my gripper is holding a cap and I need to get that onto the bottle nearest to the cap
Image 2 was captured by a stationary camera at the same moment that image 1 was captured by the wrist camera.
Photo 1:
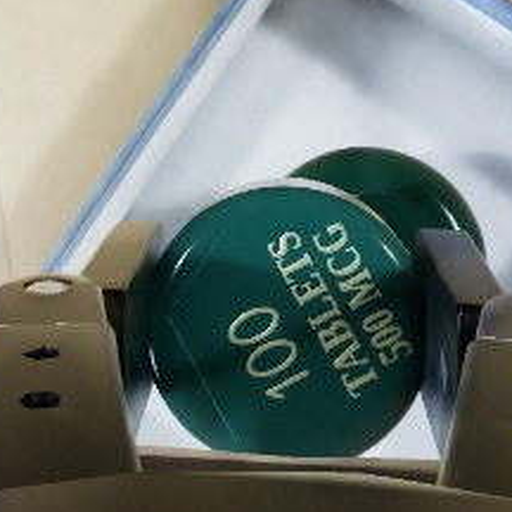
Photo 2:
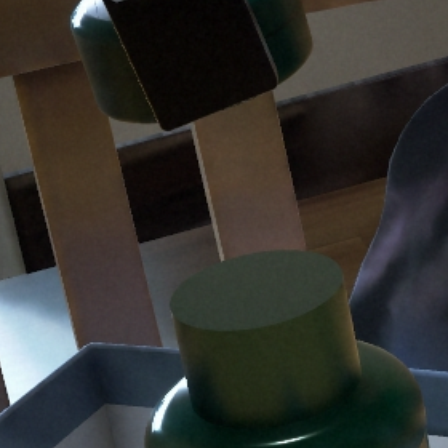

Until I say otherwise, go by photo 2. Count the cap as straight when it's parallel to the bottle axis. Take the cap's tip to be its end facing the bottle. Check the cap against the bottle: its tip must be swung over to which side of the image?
Left
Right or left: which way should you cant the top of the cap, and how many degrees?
Right, 5 degrees
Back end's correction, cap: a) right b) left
a
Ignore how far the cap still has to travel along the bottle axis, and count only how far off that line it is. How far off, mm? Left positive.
1 mm
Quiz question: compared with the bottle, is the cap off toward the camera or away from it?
Away from it
